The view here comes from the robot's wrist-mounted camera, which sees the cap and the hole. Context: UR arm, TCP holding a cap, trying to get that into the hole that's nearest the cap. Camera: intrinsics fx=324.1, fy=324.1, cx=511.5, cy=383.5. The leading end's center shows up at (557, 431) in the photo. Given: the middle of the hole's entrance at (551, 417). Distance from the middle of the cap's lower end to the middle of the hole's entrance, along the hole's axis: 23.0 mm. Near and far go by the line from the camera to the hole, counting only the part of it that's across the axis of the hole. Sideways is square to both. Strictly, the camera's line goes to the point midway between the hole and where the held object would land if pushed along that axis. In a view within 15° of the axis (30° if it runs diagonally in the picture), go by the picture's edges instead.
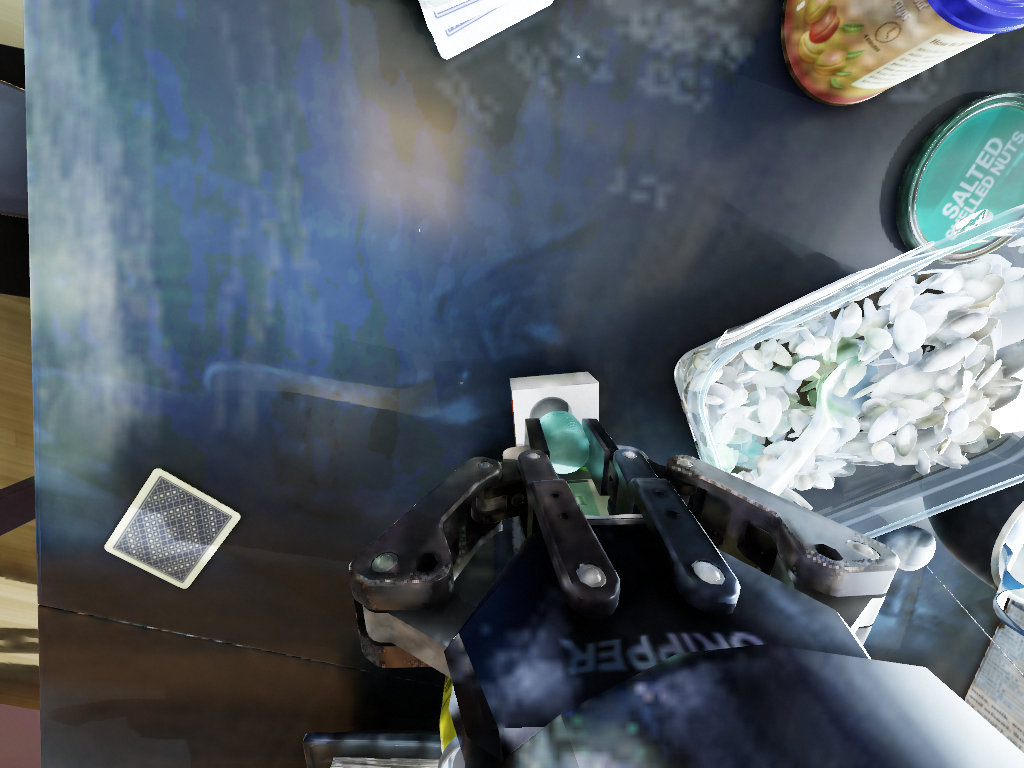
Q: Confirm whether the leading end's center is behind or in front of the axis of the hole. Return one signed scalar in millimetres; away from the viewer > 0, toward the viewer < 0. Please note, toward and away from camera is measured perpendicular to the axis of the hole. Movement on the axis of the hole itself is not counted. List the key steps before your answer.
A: Leading end at (557, 431), hole at (551, 417)
Gap along the axis ≈ 23.0 mm
Pushed straight in, it lands at (550, 415)
Its miss has a component of 2.3 px toward the viewer
Scale that way ≈ 1.51 px/mm
Offset = 2.3 / 1.51 = 1.5 mm
=> -1.5
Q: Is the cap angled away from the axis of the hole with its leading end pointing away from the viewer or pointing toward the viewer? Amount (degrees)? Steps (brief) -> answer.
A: If it were straight, the cap would be seen about 27° from end-on
It's seen about 32° from end-on
Its rear end leans 32 - 27 = 5° away from the viewer, so its leading end points toward the viewer
=> Toward, 5°
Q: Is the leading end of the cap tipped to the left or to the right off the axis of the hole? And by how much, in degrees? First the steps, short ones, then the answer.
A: Leading end at (557, 431)
20 mm back along its center line: (564, 452)
If it were straight, that would be at (564, 448)
The difference has a component of 1.6 px to the left
At about 2.08 px/mm, that's 1.6 / 2.08 = 0.8 mm
Its rear end leans asin(0.8 / 20) = 2° that way, so its leading end points to the right
=> Right, 2°
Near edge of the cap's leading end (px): (549, 412)
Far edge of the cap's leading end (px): (565, 449)
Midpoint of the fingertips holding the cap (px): (558, 435)
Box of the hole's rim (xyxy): [529, 396, 572, 437]
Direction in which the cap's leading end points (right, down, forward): [-0.04, -0.37, 0.93]
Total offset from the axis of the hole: 1.6 mm
